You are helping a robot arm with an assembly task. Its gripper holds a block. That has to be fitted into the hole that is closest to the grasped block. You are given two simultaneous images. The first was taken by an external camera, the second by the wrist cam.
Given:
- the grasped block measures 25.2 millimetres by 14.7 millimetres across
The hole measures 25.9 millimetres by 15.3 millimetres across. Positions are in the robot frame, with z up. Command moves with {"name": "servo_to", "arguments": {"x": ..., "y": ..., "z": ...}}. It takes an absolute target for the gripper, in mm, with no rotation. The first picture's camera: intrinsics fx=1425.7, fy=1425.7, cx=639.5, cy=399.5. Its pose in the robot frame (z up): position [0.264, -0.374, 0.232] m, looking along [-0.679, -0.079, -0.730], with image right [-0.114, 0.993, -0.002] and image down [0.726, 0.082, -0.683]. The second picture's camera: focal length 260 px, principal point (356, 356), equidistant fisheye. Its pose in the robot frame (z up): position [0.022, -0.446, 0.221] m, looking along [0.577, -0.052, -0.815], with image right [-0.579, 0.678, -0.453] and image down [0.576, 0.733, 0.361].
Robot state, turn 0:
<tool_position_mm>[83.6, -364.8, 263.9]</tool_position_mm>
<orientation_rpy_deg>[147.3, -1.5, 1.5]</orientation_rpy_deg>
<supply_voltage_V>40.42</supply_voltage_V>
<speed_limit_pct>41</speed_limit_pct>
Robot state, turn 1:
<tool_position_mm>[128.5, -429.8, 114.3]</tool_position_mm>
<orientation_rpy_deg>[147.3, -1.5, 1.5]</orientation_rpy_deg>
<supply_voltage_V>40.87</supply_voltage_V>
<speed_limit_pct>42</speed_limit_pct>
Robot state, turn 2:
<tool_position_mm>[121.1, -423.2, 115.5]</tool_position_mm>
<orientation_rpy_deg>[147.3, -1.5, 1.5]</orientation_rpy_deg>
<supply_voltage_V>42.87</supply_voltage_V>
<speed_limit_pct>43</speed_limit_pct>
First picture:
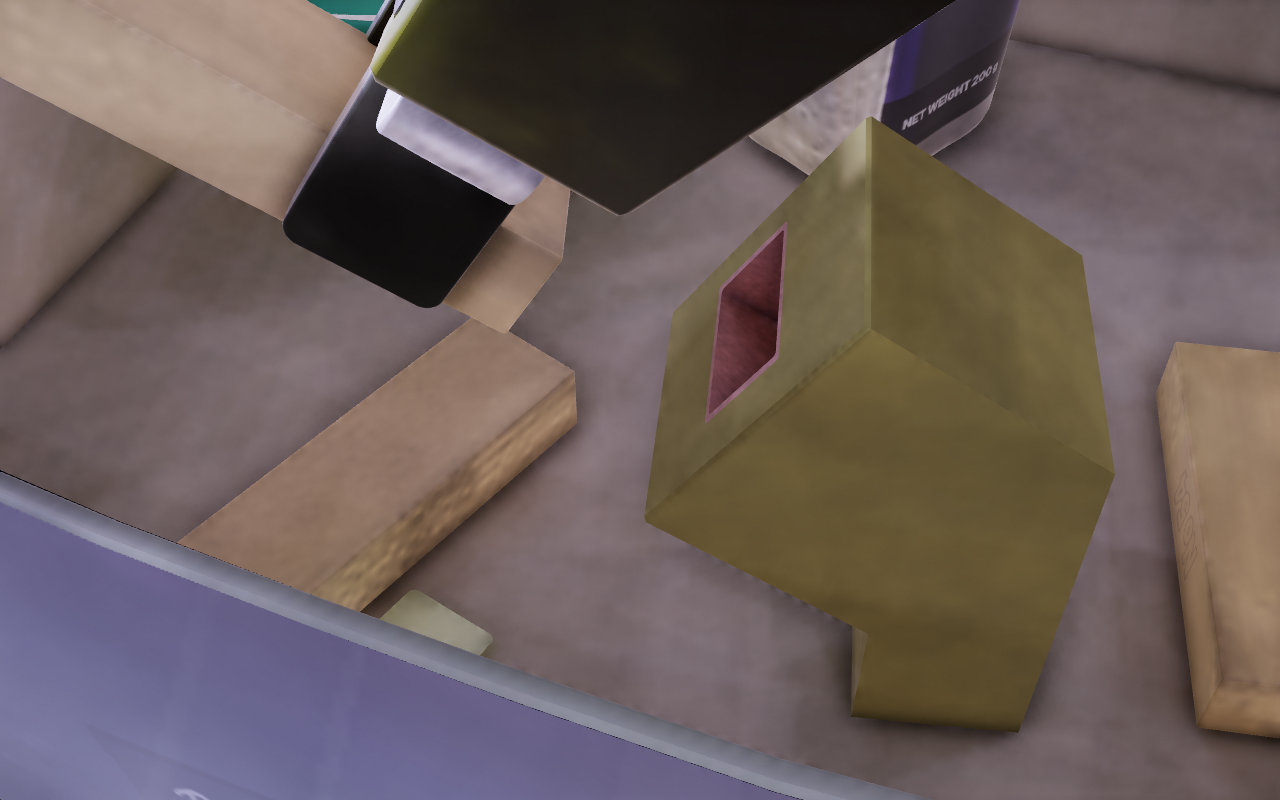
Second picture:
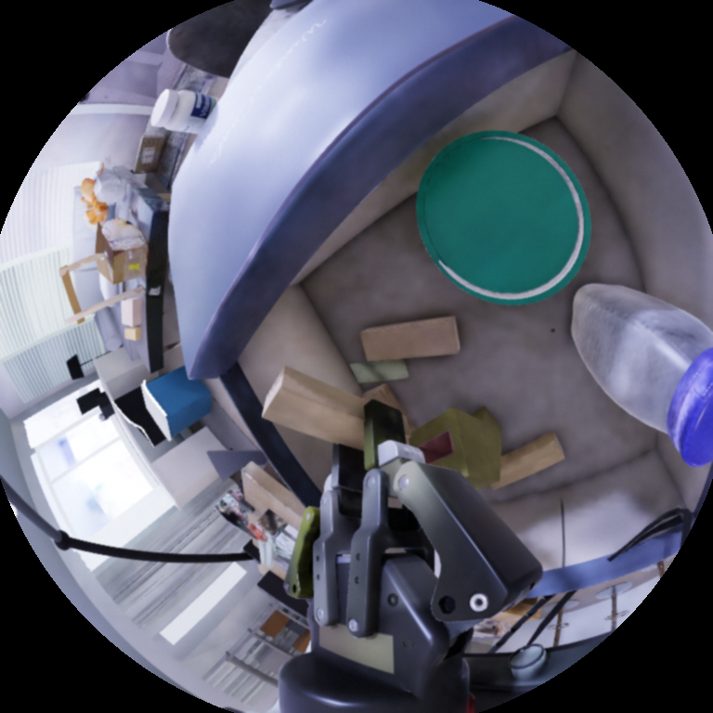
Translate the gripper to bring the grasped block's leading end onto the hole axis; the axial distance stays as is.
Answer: {"name": "servo_to", "arguments": {"x": 116.9, "y": -421.8, "z": 117.6}}
